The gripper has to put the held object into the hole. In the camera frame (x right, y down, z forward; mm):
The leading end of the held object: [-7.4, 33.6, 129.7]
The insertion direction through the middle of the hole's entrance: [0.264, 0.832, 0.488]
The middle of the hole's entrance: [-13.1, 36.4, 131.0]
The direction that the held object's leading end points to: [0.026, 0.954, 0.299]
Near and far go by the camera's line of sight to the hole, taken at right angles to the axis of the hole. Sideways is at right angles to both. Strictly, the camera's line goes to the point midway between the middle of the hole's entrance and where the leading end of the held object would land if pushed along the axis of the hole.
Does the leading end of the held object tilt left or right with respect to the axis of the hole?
Left
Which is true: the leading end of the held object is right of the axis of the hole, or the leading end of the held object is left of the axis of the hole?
Right
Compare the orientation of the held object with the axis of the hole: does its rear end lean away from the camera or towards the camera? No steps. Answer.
Away
